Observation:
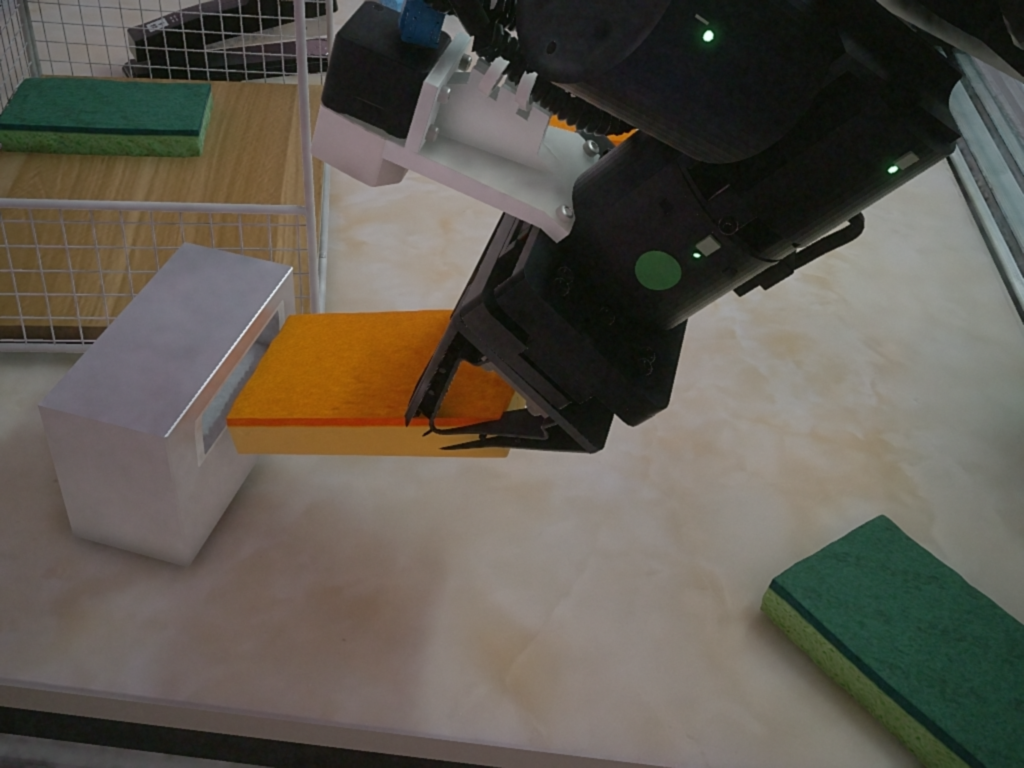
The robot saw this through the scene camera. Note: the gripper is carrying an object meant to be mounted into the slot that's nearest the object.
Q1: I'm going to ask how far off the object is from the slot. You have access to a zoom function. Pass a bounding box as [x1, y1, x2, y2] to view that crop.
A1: [110, 140, 610, 640]
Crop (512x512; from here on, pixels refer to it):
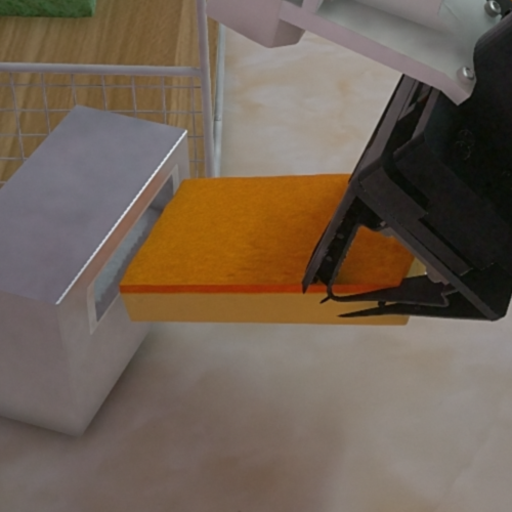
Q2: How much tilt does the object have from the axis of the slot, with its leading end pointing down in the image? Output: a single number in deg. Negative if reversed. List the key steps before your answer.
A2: Leading end at (157, 247)
50 mm back along its center line: (271, 246)
If it were straight, that would be at (275, 276)
The difference has a component of 27.8 px up in the image
At about 2.58 px/mm, that's 27.8 / 2.58 = 10.8 mm
Its tail end leans asin(10.8 / 50) = 12° that way, so its leading end points down in the image
Answer: +12
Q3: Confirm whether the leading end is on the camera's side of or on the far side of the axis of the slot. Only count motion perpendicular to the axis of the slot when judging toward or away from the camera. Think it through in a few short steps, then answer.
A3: Leading end at (157, 247), slot at (136, 245)
Gap along the axis ≈ 6.6 mm
Pushed straight in, it lands at (141, 243)
Its miss has a component of 5.0 px away from the camera
Scale that way ≈ 0.96 px/mm
Offset = 5.0 / 0.96 = 5.2 mm
Answer: Far side
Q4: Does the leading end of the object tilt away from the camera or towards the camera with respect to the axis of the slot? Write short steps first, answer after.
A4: If it were straight, the object would be seen about 69° from end-on
It's seen about 59° from end-on
Its tail end leans 69 - 59 = 10° towards the camera, so its leading end points away from the camera
Answer: Away
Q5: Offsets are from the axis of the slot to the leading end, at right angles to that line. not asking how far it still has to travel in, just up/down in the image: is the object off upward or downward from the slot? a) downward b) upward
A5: b
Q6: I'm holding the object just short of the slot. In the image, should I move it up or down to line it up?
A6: down
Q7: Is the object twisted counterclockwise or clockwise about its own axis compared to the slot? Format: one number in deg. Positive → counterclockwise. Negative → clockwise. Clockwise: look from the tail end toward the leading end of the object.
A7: +1
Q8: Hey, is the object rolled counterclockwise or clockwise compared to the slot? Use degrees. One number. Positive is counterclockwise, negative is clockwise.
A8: +1
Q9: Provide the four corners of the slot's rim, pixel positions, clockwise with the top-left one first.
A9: (172, 173), (175, 211), (97, 322), (91, 283)
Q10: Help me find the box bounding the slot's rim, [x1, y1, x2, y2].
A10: [91, 173, 175, 322]
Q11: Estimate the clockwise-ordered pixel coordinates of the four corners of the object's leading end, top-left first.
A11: (182, 178), (196, 213), (129, 322), (112, 286)
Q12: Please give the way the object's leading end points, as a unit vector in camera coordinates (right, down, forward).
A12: [-0.95, 0.01, 0.32]
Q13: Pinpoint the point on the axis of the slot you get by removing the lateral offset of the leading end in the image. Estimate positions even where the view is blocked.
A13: (151, 248)
